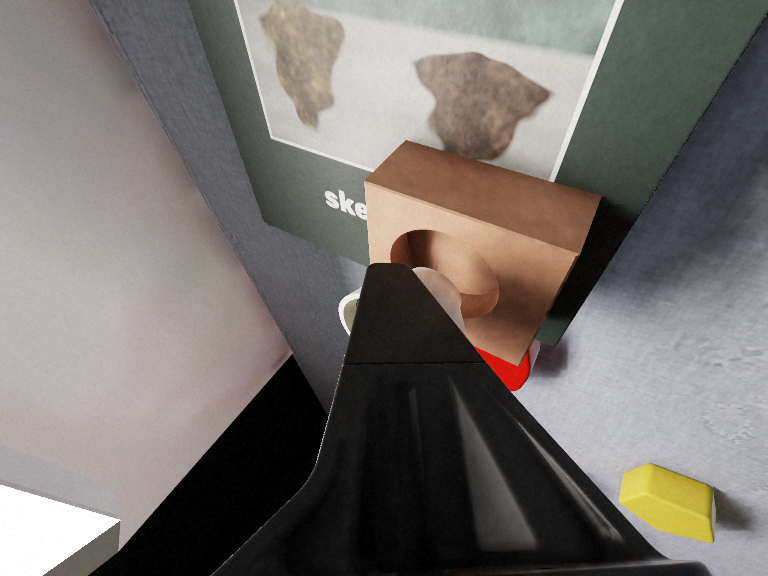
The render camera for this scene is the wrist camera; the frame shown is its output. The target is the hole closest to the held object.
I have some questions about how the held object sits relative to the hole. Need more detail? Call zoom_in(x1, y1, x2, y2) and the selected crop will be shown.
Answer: zoom_in(320, 160, 540, 380)
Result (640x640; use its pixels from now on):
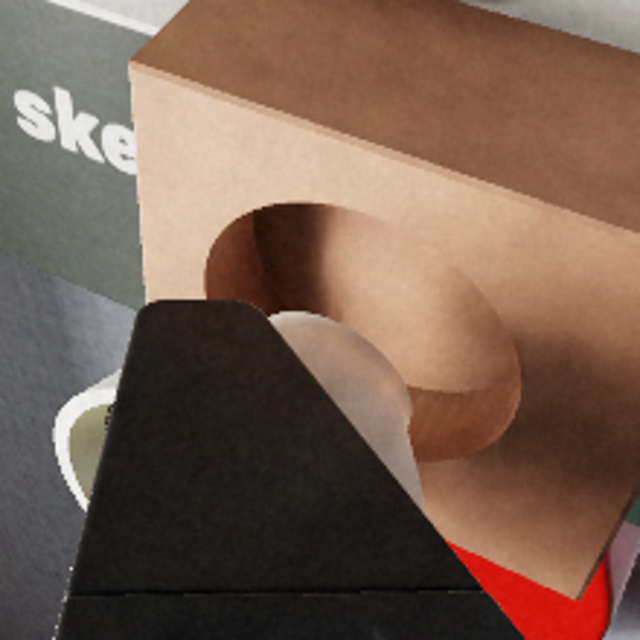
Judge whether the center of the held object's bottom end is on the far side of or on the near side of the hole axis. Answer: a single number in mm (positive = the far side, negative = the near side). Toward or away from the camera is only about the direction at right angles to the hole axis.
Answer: 1.9
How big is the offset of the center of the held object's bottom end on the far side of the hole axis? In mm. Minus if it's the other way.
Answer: 1.9
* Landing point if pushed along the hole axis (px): (348, 351)
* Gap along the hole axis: 4.8 mm
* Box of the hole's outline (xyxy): [204, 201, 521, 461]
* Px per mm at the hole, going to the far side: 5.5
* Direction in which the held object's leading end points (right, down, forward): [0.54, -0.67, 0.51]
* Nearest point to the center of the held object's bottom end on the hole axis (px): (333, 370)
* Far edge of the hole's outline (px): (301, 421)
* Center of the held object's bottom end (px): (329, 380)
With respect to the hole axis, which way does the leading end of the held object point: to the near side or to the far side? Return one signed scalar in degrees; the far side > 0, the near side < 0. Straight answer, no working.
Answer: -1
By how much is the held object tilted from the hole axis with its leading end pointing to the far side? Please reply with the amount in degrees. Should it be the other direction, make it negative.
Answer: -1
